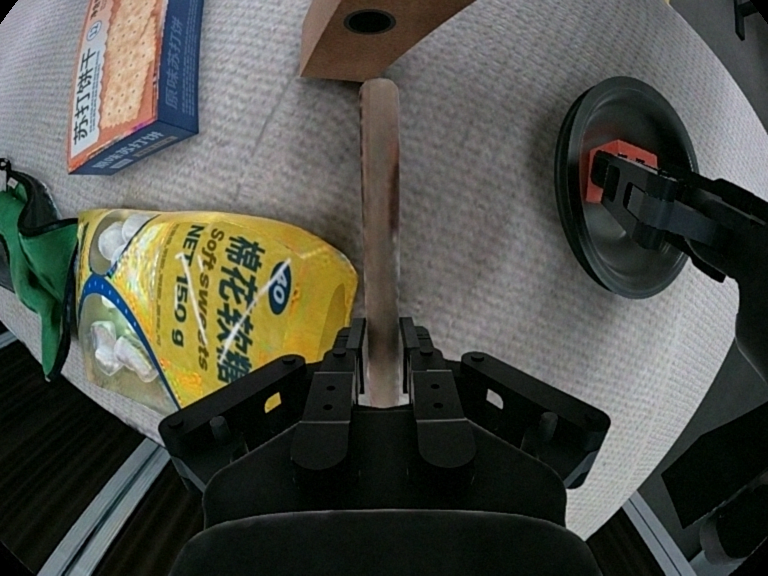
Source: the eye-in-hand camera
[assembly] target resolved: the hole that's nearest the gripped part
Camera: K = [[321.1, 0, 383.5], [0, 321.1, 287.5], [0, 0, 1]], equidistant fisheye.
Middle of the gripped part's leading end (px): (378, 82)
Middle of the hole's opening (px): (369, 22)
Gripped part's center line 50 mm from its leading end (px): (380, 195)
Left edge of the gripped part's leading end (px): (362, 82)
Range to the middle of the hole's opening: 14.9 cm
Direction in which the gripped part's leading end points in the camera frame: [-0.01, -0.93, -0.36]
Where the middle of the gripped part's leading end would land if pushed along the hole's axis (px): (378, 31)
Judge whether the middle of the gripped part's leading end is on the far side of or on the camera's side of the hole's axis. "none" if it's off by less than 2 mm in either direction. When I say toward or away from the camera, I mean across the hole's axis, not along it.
Far side
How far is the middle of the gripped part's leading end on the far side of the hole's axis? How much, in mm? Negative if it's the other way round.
+8.2
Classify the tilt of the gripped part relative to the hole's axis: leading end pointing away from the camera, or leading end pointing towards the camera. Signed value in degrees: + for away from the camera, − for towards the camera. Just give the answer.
-7
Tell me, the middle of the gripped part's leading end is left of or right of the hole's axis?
Right
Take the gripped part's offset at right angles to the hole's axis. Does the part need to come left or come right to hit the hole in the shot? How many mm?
Left, 3.6 mm
